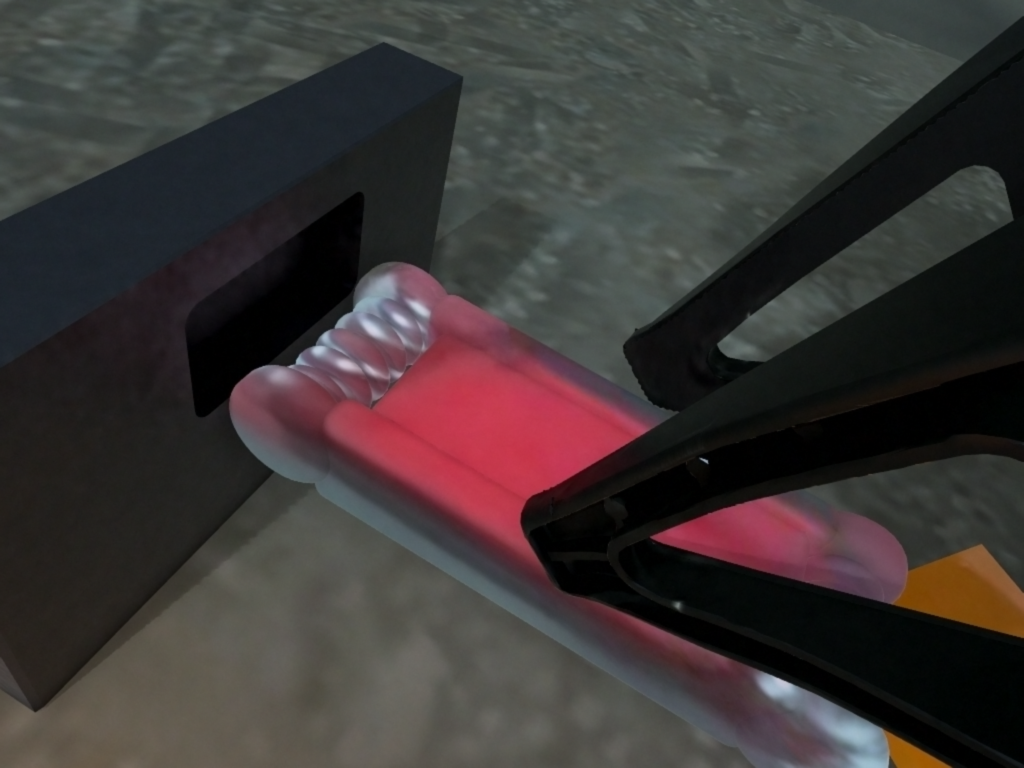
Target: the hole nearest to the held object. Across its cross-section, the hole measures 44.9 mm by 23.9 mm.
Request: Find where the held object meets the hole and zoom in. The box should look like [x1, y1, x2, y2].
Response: [70, 10, 680, 620]
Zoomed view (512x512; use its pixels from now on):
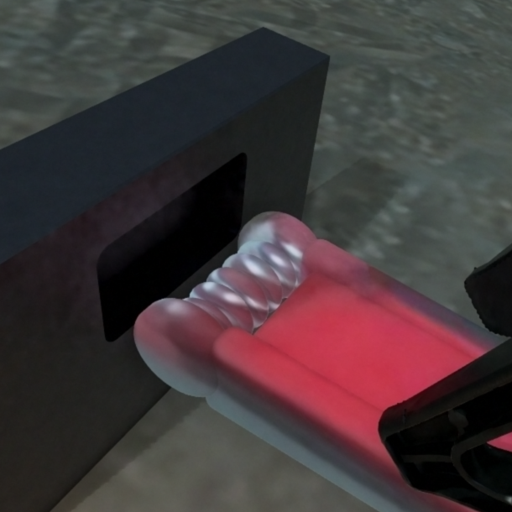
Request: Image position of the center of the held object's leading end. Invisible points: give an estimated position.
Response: [196, 274]
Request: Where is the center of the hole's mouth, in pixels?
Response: [181, 242]
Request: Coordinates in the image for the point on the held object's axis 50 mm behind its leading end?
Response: [400, 393]
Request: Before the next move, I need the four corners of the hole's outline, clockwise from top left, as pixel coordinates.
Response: [94, 254], [248, 147], [240, 233], [106, 348]
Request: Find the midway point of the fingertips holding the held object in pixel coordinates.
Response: [443, 368]
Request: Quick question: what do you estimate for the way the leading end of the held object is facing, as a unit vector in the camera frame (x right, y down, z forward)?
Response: [-0.86, -0.49, 0.13]
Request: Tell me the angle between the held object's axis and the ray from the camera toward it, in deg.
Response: 67°
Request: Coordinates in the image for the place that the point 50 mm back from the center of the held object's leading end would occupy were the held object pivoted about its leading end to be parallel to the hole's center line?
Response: [405, 383]
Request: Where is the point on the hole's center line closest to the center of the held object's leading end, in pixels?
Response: [192, 248]
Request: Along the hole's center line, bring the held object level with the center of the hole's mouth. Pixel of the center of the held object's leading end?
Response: [185, 268]
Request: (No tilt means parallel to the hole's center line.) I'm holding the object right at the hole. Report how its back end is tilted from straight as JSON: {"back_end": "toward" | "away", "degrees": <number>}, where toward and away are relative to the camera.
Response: {"back_end": "away", "degrees": 2}
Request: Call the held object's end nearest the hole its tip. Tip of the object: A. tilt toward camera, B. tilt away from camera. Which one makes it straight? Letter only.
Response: B
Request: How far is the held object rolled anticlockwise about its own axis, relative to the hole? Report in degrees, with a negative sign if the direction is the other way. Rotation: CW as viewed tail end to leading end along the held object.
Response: 1
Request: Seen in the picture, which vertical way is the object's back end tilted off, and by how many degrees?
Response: Down, 3°
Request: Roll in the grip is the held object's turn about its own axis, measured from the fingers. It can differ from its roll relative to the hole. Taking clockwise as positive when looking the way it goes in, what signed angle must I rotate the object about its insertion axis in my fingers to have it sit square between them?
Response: 4°
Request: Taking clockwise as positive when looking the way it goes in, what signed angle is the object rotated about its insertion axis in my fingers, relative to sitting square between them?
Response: -4°
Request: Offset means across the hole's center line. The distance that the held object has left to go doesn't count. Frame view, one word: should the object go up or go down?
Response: up
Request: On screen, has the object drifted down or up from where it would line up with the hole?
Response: Down
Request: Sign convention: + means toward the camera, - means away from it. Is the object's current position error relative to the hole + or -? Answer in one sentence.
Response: The error is -.
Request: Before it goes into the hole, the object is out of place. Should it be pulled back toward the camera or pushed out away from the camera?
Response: Pulled back
